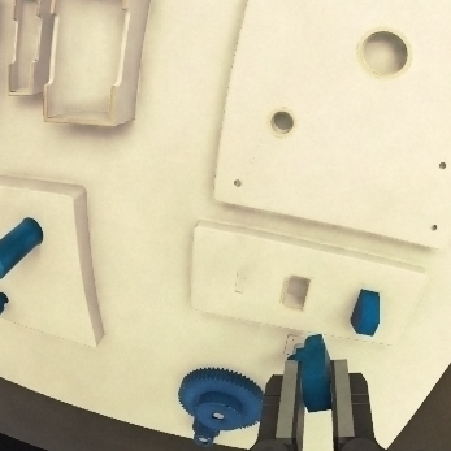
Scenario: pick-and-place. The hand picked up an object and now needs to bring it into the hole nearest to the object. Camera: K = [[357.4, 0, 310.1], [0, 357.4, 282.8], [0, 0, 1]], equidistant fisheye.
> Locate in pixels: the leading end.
[317, 349]
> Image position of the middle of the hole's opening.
[295, 293]
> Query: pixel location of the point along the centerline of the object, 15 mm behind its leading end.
[316, 374]
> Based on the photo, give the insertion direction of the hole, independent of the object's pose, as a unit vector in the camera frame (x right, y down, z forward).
[0.01, -0.57, 0.82]
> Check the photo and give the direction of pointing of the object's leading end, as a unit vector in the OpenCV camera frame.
[0.03, -0.55, 0.84]
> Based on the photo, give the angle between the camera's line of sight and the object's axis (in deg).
44
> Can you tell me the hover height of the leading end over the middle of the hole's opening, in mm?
34
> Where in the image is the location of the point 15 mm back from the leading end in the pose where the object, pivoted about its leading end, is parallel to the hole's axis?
[317, 375]
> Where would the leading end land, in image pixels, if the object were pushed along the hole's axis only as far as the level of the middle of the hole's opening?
[317, 301]
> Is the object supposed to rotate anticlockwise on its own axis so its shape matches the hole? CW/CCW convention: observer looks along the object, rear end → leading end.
no
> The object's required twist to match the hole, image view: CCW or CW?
CW
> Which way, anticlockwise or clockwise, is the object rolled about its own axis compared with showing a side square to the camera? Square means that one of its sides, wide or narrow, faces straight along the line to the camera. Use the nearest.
anticlockwise
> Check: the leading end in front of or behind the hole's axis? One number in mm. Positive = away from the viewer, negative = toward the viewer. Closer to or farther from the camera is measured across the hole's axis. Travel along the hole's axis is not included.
5
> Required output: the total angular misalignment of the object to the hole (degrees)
2
